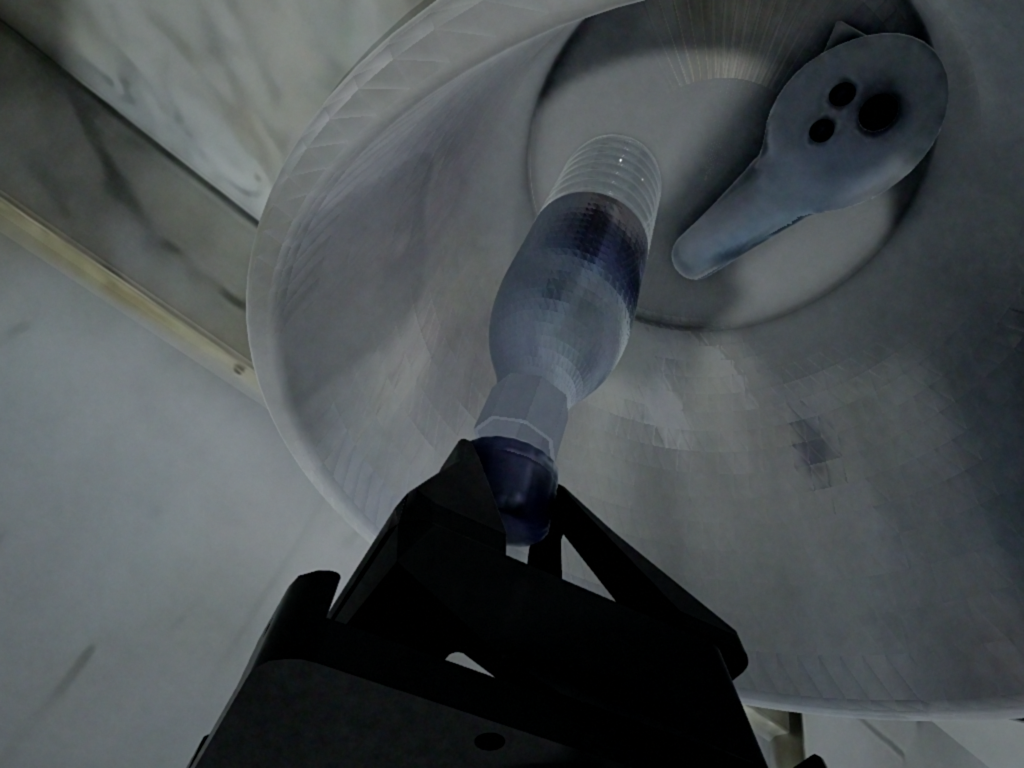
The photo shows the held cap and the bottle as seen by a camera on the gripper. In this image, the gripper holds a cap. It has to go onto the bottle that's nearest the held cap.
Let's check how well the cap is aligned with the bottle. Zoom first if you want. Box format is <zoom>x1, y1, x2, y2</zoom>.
<zoom>420, 400, 580, 560</zoom>
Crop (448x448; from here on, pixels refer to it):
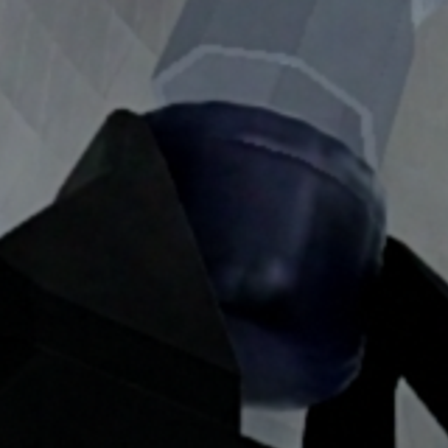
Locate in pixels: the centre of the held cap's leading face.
(252, 171)
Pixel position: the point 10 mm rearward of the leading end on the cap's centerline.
(233, 243)
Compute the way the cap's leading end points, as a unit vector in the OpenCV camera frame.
[0.22, -0.75, 0.62]
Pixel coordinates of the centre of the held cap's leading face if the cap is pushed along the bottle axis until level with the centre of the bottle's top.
(259, 152)
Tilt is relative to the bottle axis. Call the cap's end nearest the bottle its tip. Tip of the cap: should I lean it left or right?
Right.
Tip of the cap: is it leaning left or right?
Left.
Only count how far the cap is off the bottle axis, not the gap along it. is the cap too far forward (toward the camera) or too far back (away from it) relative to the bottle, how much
too far back, 5.4 mm
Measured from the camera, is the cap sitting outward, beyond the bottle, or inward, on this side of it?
Outward
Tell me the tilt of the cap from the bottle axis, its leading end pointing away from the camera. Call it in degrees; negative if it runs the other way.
-4
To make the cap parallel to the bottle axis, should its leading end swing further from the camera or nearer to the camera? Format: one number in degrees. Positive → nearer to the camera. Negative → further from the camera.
-4
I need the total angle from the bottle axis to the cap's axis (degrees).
6
